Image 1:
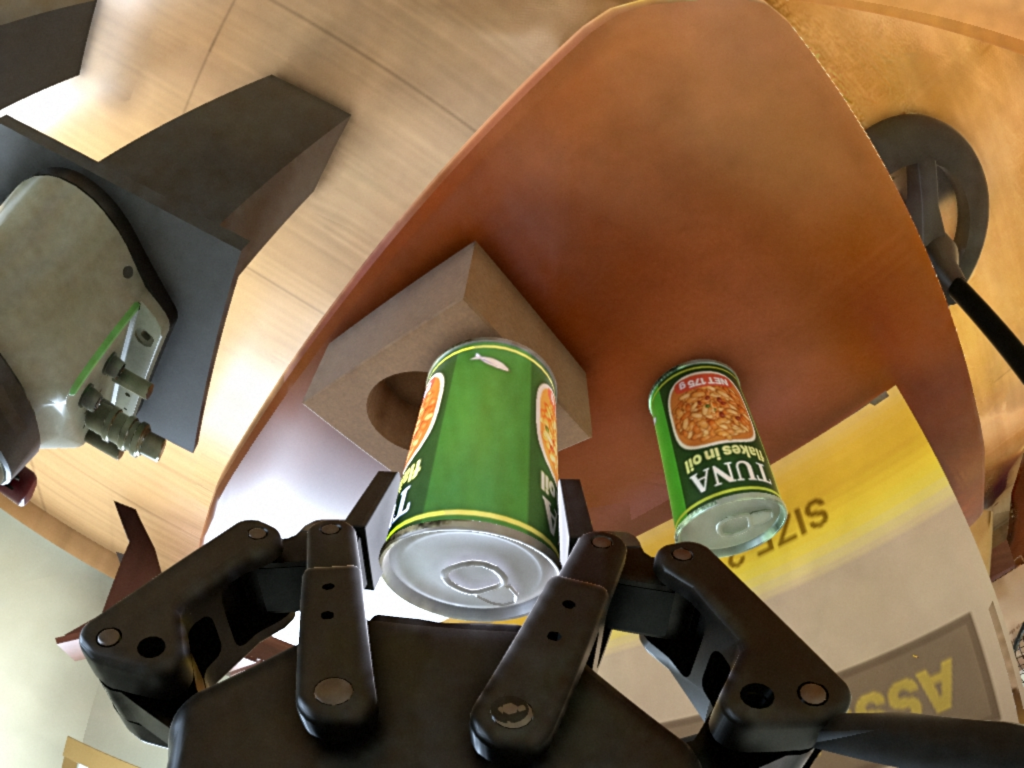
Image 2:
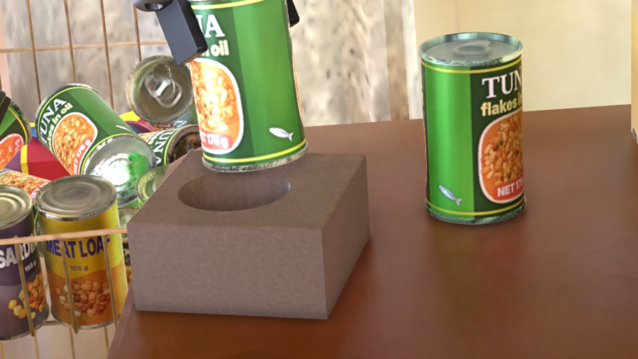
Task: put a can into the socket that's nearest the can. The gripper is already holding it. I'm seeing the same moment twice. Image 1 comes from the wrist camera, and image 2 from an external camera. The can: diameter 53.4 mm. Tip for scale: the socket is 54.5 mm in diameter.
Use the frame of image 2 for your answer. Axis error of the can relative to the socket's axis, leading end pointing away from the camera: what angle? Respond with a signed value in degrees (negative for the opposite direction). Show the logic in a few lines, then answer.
Leading end at (255, 156)
50 mm back along its center line: (241, 59)
If it were straight, that would be at (248, 60)
The difference has a component of 2.2 px away from the camera
At about 0.58 px/mm, that's 2.2 / 0.58 = 3.8 mm
Its back end leans asin(3.8 / 50) = 4° that way, so its leading end points toward the camera
So: -4
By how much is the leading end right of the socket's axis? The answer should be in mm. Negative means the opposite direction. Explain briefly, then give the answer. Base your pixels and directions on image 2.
Leading end at (255, 156), socket at (233, 190)
Gap along the axis ≈ 4.0 mm
Pushed straight in, it lands at (256, 163)
Its miss has a component of 24.7 px right
Scale that way ≈ 2.03 px/mm
Offset = 24.7 / 2.03 = 12.2 mm
So: 12.2
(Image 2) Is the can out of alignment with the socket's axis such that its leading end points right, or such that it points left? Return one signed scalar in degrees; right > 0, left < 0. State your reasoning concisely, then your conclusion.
Leading end at (255, 156)
50 mm back along its center line: (241, 59)
If it were straight, that would be at (248, 60)
The difference has a component of 6.9 px left
At about 2.03 px/mm, that's 6.9 / 2.03 = 3.4 mm
Its back end leans asin(3.4 / 50) = 4° that way, so its leading end points right
So: 4
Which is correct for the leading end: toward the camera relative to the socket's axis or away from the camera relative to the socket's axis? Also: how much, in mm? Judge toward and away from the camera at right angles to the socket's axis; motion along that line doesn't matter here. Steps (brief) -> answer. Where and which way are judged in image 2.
Image 2: leading end at (255, 156), socket at (233, 190)
Image 1: leading end at (491, 391), socket at (425, 416)
Let g be the gap along the axis, d the offset away from image 2's camera, and s the offset to the right in image 2
s ≈ 12.2 mm
In image 2 it looks 16.1 mm out along the axis: 0.93 g + 0.36 d = 16.1
In image 1 it looks -15.5 mm out along the axis: 0.75 g - 0.62 d + 0.25 s = -15.5
Solving: g = 3.9 mm, d = 34.6 mm
So: Away, 34.6 mm
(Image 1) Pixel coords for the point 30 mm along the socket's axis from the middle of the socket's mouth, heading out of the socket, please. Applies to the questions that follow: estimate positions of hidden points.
(414, 469)
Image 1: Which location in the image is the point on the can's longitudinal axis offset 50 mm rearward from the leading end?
(480, 484)
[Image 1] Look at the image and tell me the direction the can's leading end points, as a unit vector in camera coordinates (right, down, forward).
[0.04, -0.61, 0.79]
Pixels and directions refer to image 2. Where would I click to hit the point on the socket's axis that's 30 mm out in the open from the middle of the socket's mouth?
(228, 131)
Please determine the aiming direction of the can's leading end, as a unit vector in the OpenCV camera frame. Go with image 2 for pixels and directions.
[0.13, 0.95, 0.28]
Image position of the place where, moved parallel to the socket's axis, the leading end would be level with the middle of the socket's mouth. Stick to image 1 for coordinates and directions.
(492, 385)
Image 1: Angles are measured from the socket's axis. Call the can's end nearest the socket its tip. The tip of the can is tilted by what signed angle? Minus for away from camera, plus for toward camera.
-6°
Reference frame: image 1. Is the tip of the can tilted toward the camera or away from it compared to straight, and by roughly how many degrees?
Away from the camera, 6°
